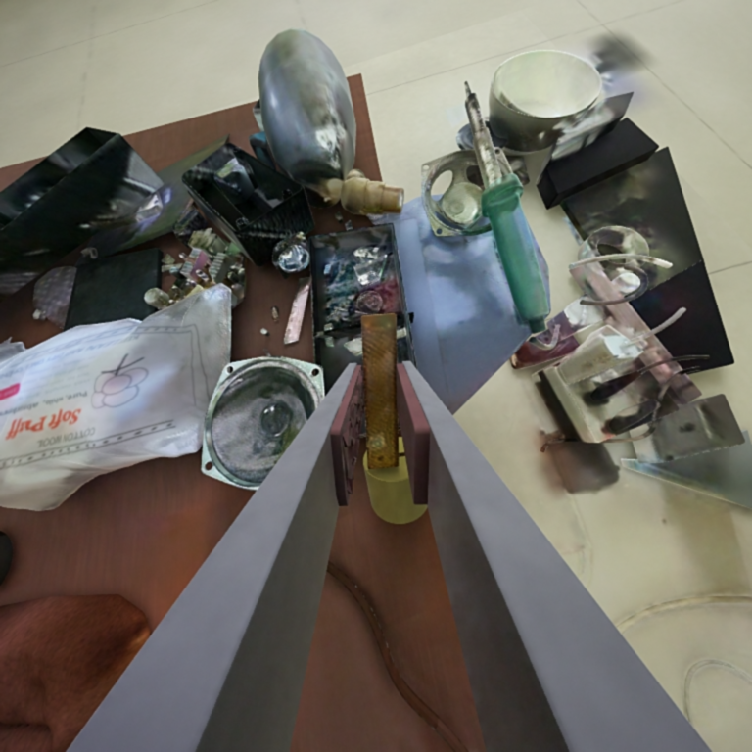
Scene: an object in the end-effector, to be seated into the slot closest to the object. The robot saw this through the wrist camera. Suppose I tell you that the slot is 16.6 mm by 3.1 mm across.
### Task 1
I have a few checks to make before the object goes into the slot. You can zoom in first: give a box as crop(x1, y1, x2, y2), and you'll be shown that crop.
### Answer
crop(300, 350, 470, 520)
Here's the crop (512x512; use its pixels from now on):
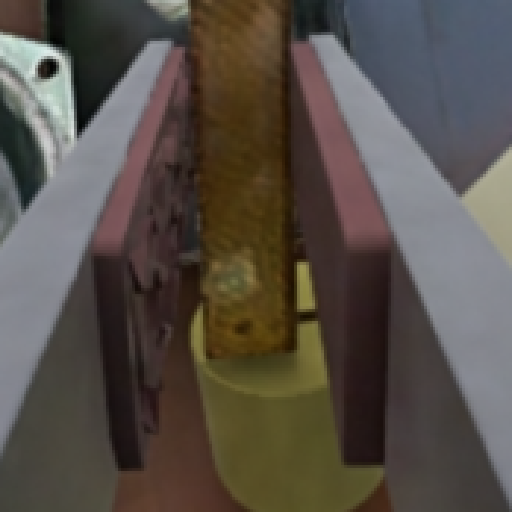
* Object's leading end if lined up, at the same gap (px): (283, 313)
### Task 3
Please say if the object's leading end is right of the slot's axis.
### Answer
No
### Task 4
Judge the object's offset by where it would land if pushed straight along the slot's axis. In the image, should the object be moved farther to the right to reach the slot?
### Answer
Yes
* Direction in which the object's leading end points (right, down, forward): [0.04, 0.96, 0.29]
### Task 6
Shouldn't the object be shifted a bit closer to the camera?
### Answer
No
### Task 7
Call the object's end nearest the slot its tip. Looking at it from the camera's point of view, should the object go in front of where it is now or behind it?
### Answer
behind
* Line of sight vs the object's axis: 50°
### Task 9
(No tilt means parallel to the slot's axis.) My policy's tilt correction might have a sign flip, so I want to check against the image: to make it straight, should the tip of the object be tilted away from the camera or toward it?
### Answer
The tip should be tilted away from the camera.
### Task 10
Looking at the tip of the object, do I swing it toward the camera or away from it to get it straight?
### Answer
Away
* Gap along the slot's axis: 1.2 mm
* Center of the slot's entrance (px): (283, 318)
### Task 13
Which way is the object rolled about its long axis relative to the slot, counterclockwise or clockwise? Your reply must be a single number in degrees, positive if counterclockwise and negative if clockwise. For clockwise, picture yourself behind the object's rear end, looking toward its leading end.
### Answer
-1
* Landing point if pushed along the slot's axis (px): (251, 361)
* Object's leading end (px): (250, 355)
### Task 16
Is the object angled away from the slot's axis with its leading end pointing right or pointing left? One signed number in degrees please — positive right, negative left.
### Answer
-6
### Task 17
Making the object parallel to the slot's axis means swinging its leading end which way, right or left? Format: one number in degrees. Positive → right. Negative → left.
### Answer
6
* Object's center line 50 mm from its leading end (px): (239, 63)
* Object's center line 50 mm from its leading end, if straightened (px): (204, 72)
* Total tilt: 6°
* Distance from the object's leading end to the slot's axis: 11.1 mm
